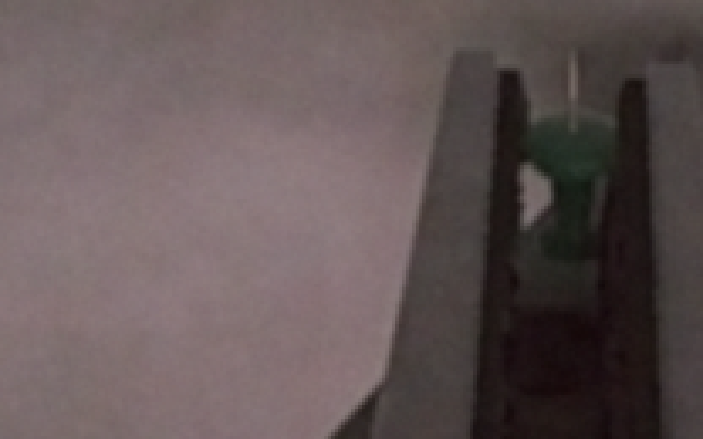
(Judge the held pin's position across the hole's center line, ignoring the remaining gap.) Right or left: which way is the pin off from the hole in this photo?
It's off to the right.
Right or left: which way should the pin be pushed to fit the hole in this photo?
It should be pushed to the left.
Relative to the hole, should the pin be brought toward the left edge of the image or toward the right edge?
It should be brought toward the left edge.
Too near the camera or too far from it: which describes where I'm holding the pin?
Too far from it.
